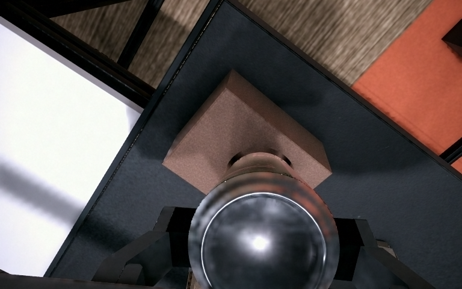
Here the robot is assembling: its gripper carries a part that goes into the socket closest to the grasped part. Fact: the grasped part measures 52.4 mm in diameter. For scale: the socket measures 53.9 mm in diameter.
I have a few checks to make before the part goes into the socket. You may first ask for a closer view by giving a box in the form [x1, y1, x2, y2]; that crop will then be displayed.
[100, 59, 330, 289]
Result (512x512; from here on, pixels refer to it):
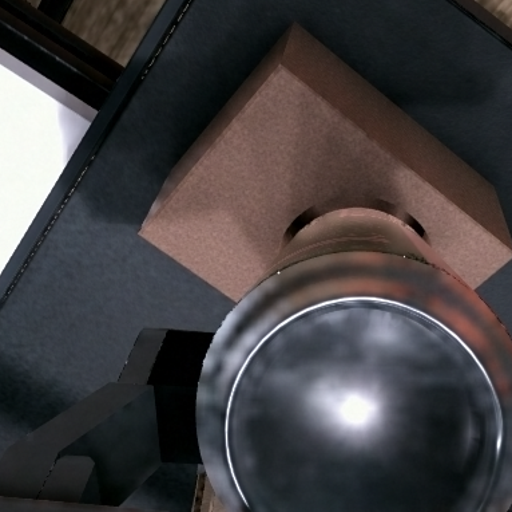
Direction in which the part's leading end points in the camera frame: [0.08, -0.03, 1.00]
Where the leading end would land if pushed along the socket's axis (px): (357, 265)
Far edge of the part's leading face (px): (355, 364)

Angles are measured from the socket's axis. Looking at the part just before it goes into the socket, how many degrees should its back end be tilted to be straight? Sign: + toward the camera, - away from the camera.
-26°

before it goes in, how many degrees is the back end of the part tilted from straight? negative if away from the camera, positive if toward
+26°
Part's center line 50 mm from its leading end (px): (357, 317)
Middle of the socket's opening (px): (355, 265)
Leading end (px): (356, 286)

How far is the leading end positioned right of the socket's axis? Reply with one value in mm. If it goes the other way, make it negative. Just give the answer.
+0.7
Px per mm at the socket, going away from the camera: 2.4
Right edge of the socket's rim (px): (434, 267)
